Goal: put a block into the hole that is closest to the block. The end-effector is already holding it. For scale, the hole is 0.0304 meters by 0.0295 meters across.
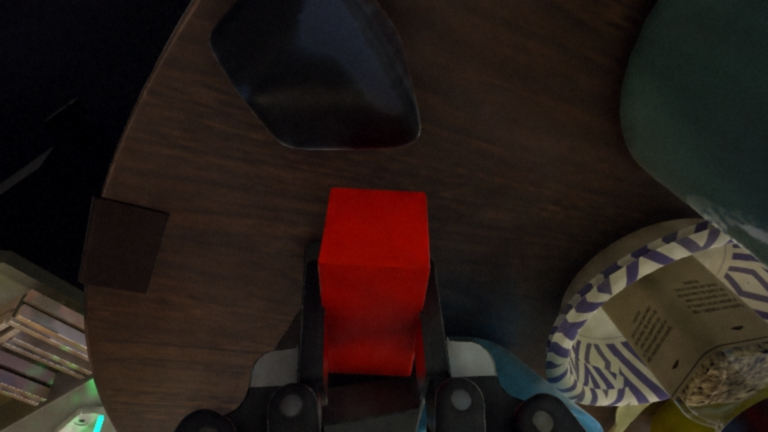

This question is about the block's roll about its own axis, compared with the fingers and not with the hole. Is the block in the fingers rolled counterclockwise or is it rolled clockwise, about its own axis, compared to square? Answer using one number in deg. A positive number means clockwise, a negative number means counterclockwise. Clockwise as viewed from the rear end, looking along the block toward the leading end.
5
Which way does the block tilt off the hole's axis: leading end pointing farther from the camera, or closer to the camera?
Farther
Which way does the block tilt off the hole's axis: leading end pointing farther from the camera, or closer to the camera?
Farther
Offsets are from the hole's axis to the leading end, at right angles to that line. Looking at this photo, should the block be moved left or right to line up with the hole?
It should be moved left.
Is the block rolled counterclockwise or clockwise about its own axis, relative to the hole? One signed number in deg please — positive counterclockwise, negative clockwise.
-12
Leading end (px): [371, 337]
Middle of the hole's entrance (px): [358, 345]
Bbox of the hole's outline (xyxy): [315, 308, 406, 388]
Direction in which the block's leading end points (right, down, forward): [-0.04, 0.71, 0.70]
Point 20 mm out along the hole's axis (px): [359, 310]
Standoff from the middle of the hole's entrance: 5.0 mm
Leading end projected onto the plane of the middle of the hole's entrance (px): [370, 345]
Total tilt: 6°
